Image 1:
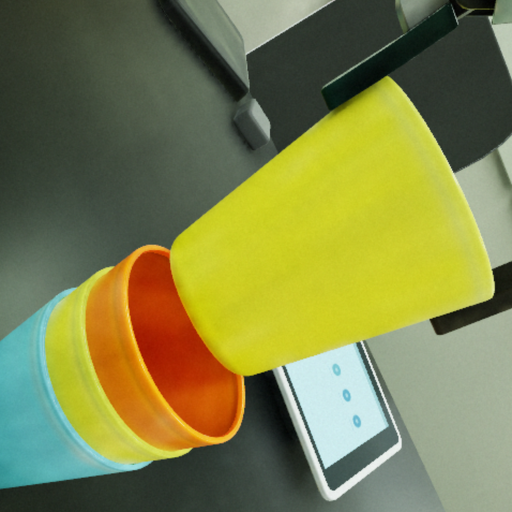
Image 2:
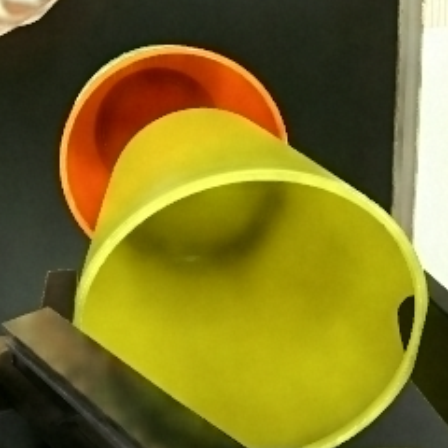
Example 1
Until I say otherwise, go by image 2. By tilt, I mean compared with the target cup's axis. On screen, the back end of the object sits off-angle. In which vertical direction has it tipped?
Down
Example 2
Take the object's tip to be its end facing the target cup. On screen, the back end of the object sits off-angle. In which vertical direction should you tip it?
Up
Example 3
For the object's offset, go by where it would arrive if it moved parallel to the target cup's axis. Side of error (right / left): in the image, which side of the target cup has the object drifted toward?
Right
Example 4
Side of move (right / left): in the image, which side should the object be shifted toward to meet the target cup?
Left
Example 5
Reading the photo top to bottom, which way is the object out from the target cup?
Toward the bottom
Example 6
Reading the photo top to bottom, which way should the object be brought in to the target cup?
Toward the top
